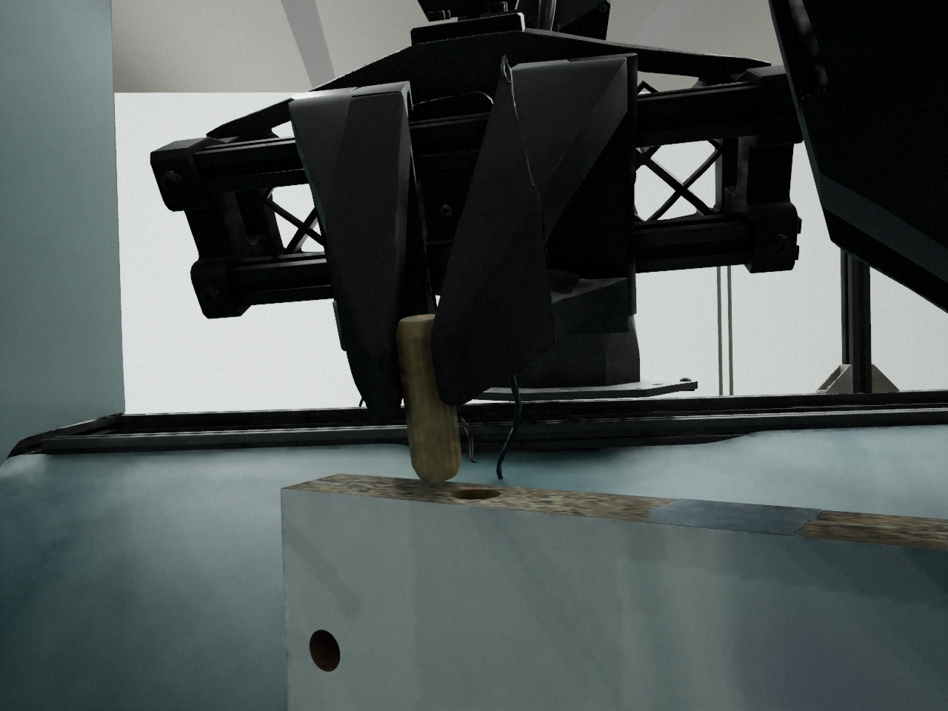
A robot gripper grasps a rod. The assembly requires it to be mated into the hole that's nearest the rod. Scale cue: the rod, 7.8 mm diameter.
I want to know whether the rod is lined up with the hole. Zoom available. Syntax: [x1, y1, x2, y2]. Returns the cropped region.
[270, 250, 610, 590]
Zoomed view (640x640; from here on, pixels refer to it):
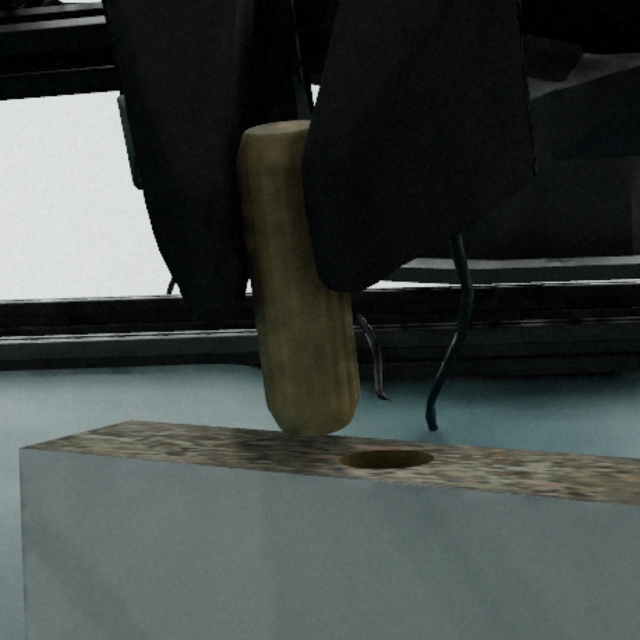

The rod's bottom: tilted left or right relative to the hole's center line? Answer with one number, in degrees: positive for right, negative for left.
5

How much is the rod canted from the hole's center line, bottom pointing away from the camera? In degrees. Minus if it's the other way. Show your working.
If it were straight, the rod would be seen about 79° from end-on
It's seen about 69° from end-on
Its back end leans 79 - 69 = 10° closer to the camera, so its bottom points farther from the camera
=> 10

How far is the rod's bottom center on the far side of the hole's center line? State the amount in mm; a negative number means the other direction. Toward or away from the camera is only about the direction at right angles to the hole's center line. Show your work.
Bottom at [316, 423], hole at [386, 460]
Gap along the axis ≈ 3.8 mm
Pushed straight in, it lands at [317, 469]
Its miss has a component of 7.2 px closer to the camera
Scale that way ≈ 2.63 px/mm
Offset = 7.2 / 2.63 = 2.7 mm
=> -2.7
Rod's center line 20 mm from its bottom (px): [288, 186]
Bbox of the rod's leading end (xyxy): [273, 406, 359, 441]
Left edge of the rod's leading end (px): [273, 428]
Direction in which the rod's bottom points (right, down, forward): [0.10, 0.97, 0.21]
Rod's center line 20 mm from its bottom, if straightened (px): [310, 180]
